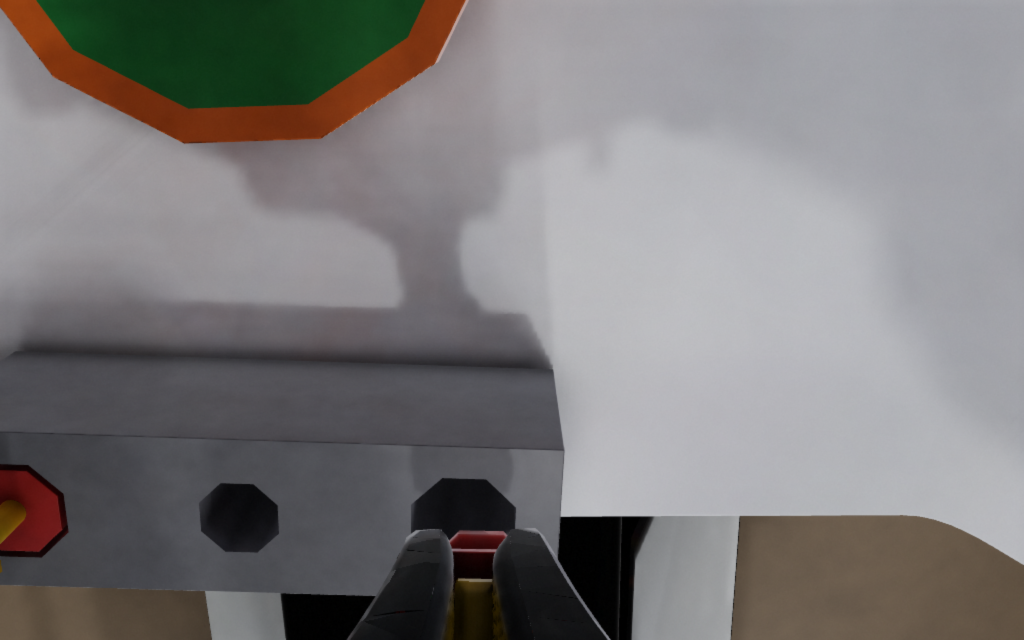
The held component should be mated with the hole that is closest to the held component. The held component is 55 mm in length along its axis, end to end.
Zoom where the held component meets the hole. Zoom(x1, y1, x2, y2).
zoom(330, 360, 610, 640)
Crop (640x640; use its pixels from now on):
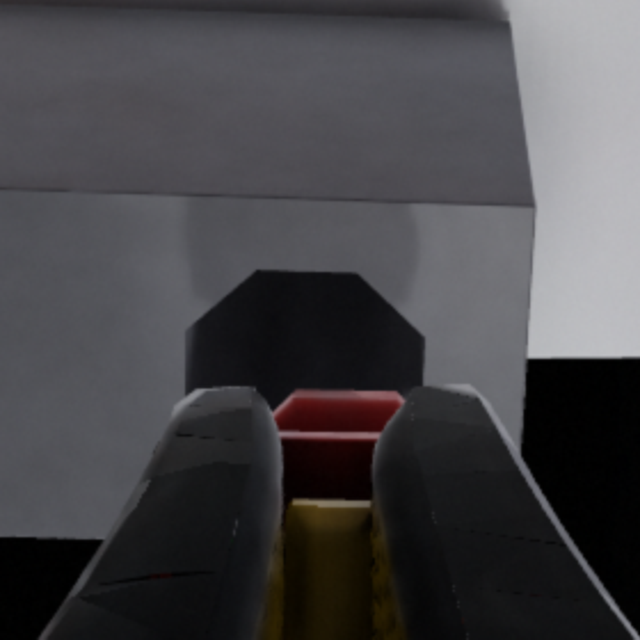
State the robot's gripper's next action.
Tilt the held component's tail end 28° away from the viewer, pivoting on its leading end. Move the held component 4.0 mm to the left and 2.8 mm away from the viewer. Then guide it straight in.
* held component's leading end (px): (343, 513)
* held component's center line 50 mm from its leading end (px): (330, 635)
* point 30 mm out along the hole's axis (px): (286, 587)
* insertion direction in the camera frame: [-0.01, -0.32, 0.95]
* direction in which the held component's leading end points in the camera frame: [-0.02, 0.16, 0.99]
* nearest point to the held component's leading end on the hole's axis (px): (290, 540)
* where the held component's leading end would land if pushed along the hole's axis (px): (350, 353)
